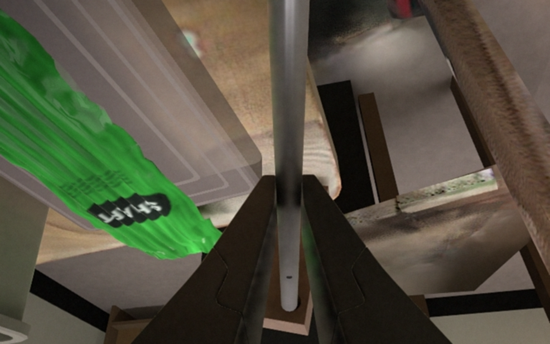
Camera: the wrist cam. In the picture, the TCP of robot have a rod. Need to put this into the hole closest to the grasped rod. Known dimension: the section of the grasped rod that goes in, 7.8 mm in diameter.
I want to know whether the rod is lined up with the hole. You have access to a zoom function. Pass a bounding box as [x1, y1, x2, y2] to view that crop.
[230, 244, 330, 344]
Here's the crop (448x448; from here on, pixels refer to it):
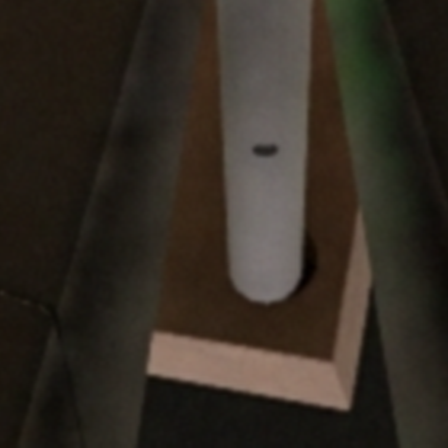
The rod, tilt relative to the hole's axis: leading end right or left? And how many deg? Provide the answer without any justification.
left, 8 deg
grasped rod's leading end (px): [265, 269]
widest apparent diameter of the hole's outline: 82 px
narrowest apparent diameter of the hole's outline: 78 px
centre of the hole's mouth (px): [277, 258]
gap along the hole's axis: 8.4 mm
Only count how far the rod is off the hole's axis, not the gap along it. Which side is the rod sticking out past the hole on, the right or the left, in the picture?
left
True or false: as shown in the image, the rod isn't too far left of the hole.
False
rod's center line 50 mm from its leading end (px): [264, 63]
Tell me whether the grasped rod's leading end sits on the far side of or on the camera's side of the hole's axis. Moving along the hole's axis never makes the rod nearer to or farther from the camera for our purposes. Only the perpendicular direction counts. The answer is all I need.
camera's side
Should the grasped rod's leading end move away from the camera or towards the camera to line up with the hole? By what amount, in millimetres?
away, 3.9 mm
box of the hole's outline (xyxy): [238, 218, 317, 298]
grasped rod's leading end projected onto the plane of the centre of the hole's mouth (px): [275, 295]
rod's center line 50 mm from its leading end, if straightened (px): [183, 68]
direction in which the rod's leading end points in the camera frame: [0.03, 0.61, 0.79]
